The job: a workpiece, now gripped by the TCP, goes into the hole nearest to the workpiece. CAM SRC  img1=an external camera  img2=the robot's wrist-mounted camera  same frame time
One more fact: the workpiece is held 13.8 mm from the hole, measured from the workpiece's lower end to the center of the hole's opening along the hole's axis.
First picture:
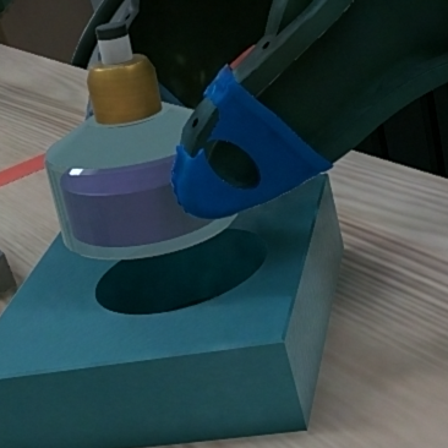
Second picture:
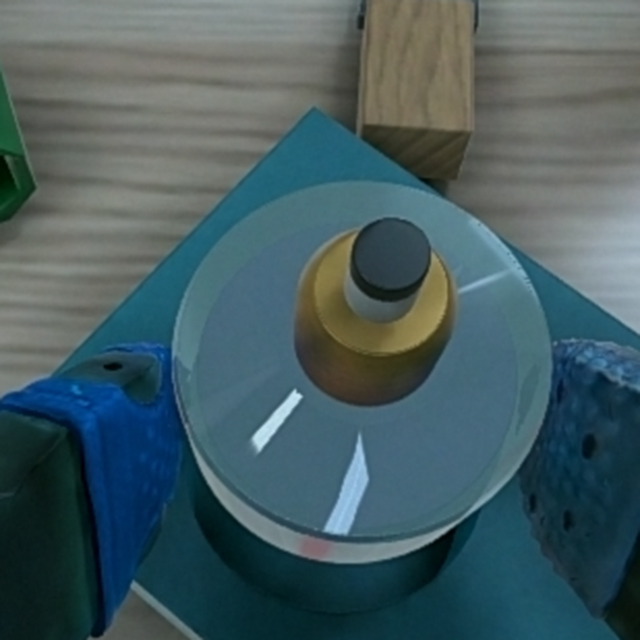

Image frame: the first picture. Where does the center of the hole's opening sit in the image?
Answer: [180, 269]
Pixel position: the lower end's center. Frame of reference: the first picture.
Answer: [151, 225]
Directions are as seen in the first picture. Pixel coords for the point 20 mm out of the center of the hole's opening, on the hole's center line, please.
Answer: [158, 196]
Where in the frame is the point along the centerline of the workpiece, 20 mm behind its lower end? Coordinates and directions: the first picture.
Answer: [135, 146]
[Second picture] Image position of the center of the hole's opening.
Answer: [335, 462]
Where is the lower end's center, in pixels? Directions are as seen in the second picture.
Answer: [346, 405]
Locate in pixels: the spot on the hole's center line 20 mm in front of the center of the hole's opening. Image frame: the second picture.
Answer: [347, 415]
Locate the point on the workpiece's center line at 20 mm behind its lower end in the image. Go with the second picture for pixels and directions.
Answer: [360, 358]
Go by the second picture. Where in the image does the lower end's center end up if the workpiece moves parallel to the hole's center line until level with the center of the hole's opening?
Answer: [338, 439]
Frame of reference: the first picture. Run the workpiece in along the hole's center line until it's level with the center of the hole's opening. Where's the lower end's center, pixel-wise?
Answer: [167, 274]
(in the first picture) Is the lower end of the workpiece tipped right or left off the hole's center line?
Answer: Left
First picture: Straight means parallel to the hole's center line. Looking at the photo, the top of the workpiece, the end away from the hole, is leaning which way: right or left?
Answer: right
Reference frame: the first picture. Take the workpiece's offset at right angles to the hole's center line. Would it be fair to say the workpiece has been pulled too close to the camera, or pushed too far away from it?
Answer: pulled
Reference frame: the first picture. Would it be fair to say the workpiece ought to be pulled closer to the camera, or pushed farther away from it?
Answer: pushed
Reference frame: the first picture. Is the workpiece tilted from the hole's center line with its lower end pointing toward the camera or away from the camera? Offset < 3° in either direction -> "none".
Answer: none
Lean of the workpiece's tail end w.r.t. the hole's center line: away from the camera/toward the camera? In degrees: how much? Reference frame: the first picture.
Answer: 1° away
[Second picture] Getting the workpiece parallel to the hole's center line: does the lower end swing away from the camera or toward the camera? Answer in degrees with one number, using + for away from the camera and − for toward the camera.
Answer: -6
